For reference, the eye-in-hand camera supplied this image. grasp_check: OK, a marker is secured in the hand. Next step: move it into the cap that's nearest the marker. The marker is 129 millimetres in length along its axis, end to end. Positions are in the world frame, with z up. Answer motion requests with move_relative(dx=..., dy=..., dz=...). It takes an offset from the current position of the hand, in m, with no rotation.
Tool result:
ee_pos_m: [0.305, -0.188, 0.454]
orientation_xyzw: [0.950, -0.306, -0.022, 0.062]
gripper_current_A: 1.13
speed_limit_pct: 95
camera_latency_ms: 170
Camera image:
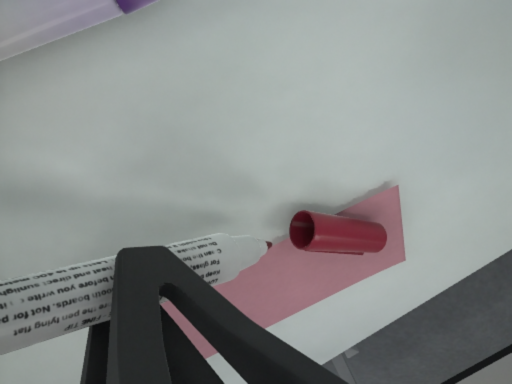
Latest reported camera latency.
170 ms

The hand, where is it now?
[0.305, -0.188, 0.454]

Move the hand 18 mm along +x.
move_relative(dx=0.018, dy=0.000, dz=0.000)
